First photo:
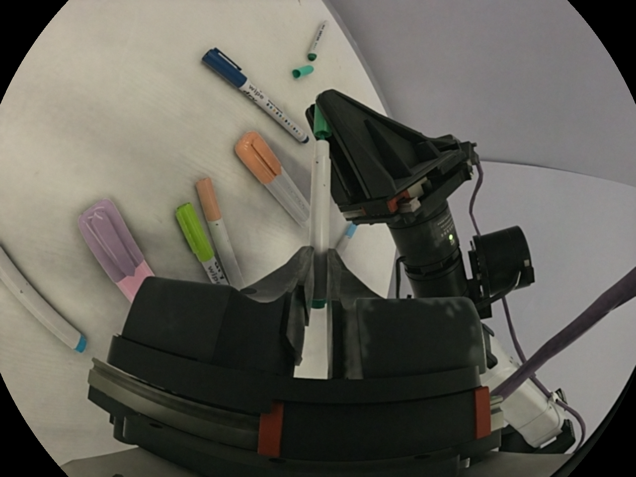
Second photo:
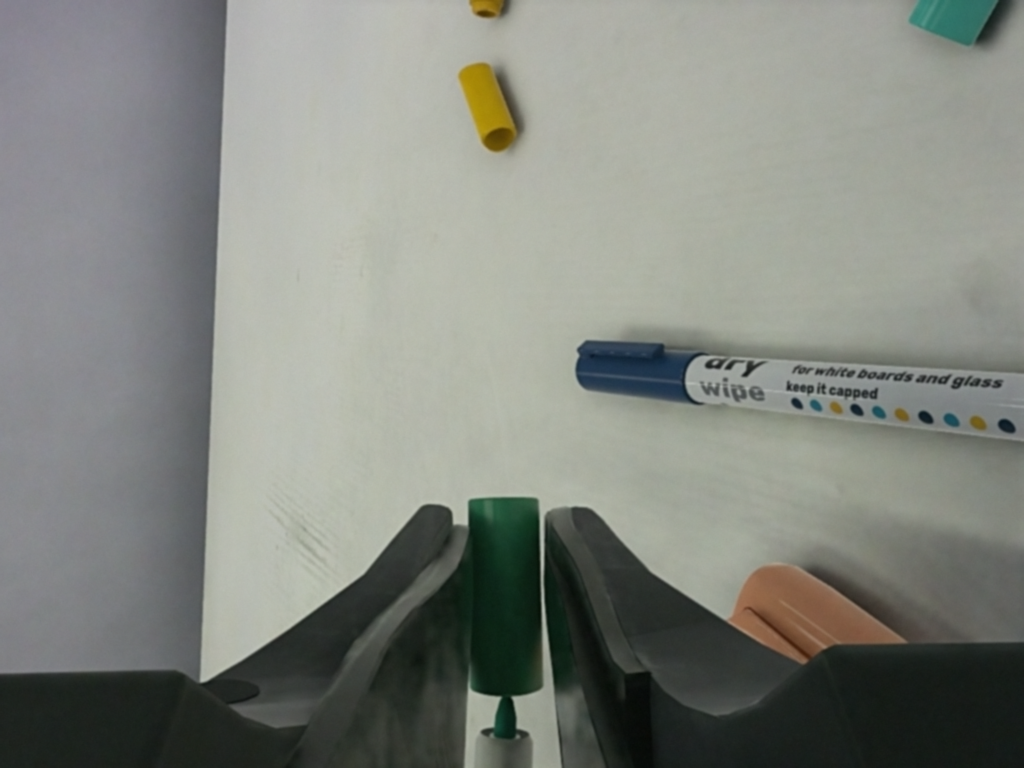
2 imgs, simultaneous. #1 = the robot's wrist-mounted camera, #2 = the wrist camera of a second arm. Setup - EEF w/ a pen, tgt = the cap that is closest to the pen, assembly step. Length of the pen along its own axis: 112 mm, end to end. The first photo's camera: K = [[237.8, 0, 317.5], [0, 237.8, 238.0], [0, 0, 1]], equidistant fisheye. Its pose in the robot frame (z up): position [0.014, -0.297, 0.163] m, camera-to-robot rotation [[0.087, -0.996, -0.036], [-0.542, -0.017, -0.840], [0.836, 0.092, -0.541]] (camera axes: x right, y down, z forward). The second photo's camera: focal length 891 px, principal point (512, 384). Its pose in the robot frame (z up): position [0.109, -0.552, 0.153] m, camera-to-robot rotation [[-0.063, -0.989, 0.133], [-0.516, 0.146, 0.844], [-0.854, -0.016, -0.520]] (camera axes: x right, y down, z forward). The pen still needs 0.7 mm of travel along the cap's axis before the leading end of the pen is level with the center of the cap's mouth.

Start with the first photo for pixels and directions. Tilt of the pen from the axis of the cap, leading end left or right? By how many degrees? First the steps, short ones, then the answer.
Leading end at (322, 134)
50 mm back along its center line: (320, 206)
If it were straight, that would be at (319, 207)
The difference has a component of 1.0 px right
At about 1.6 px/mm, that's 1.0 / 1.6 = 0.6 mm
Its tail end leans asin(0.6 / 50) = 1° that way, so its leading end points left
So: left, 1°

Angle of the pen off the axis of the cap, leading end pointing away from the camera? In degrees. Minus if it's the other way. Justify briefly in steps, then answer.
If it were straight, the pen would be seen about 65° from end-on
It's seen about 61° from end-on
Its tail end leans 65 - 61 = 4° toward the camera, so its leading end points away from the camera
So: +4

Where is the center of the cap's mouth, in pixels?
(322, 134)

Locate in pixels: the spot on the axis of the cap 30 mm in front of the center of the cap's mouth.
(320, 176)

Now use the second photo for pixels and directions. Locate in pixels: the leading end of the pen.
(507, 693)

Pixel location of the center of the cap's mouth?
(506, 689)

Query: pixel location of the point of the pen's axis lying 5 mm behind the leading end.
(505, 726)

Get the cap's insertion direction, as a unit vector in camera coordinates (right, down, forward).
[-0.02, -0.99, 0.16]

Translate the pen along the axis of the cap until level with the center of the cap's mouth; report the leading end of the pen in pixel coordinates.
(506, 689)

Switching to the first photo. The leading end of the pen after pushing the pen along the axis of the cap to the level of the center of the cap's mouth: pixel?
(322, 134)

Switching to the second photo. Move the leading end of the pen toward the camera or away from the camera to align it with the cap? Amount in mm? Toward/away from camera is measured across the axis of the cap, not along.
toward, 0.2 mm
